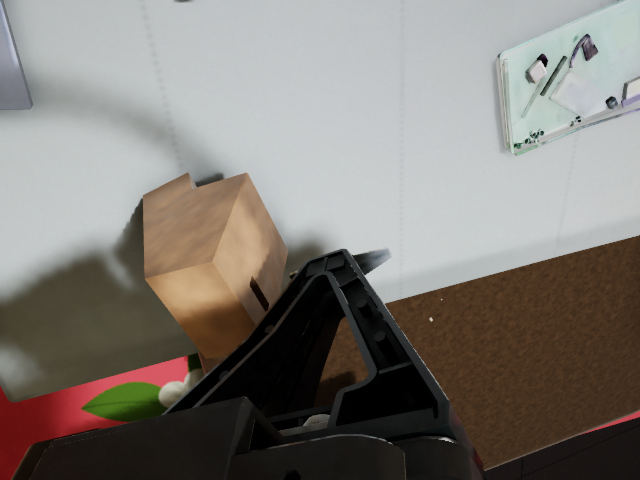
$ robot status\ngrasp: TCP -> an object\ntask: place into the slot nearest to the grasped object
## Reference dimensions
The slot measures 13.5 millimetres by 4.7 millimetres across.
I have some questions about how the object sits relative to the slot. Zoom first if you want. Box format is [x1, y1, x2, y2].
[140, 180, 390, 430]
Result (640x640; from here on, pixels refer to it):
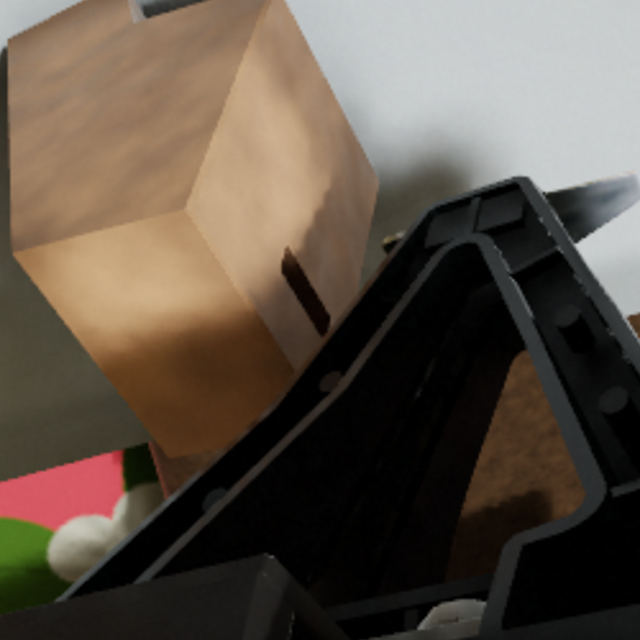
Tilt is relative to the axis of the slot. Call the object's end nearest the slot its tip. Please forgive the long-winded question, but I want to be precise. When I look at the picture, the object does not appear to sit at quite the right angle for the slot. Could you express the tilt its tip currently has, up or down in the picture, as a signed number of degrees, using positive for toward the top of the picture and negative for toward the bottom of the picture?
-5°
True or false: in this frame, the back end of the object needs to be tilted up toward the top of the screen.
False
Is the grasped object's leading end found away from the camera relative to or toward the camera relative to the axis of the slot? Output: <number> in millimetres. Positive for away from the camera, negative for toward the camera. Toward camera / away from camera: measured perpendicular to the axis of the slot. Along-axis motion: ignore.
-1.6
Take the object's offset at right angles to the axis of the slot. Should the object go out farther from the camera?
Yes
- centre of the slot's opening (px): (306, 294)
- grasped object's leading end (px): (398, 269)
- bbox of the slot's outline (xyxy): [279, 243, 331, 344]
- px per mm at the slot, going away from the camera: 3.3
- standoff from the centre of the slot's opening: 13.4 mm
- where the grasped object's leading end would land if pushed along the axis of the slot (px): (300, 291)
